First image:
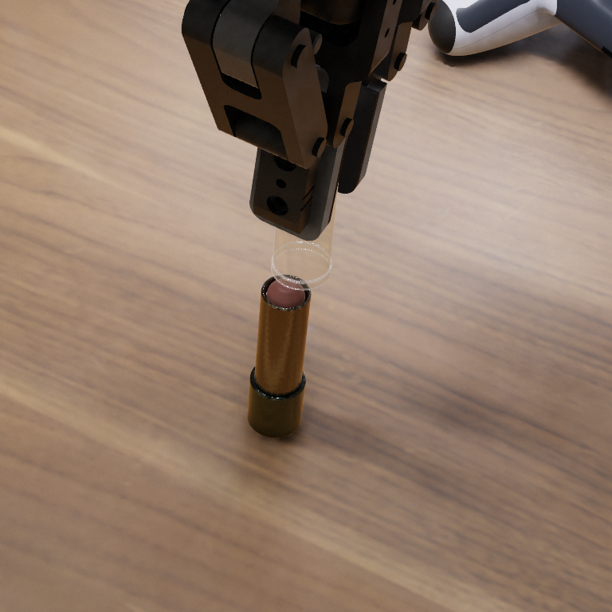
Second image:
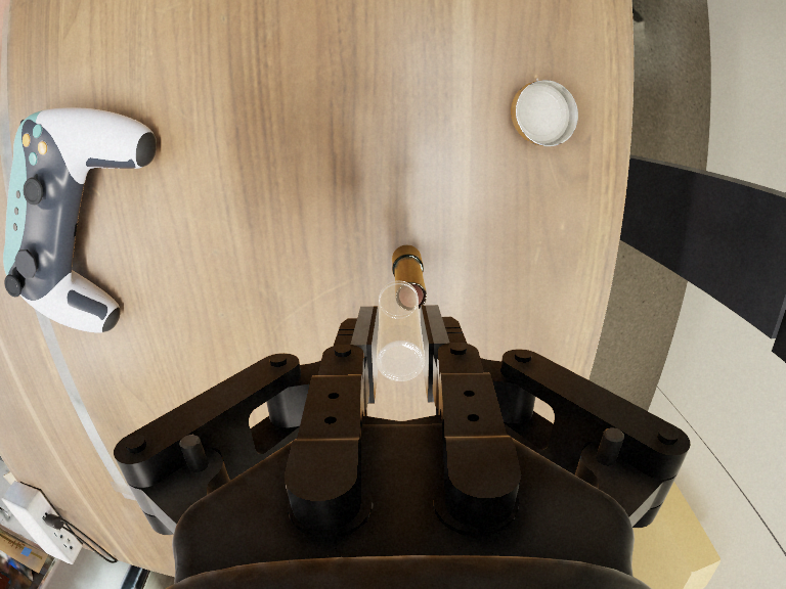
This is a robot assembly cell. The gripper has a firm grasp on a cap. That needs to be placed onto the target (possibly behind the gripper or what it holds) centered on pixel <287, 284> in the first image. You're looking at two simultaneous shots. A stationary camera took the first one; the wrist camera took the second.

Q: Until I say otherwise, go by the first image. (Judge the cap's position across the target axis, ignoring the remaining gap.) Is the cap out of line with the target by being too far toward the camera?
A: No
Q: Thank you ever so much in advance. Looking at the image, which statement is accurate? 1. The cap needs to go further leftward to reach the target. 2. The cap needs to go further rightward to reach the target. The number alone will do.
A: 1
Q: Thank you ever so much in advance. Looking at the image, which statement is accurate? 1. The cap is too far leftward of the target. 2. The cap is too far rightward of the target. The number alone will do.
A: 2
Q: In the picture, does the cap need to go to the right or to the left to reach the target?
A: It needs to go to the left.
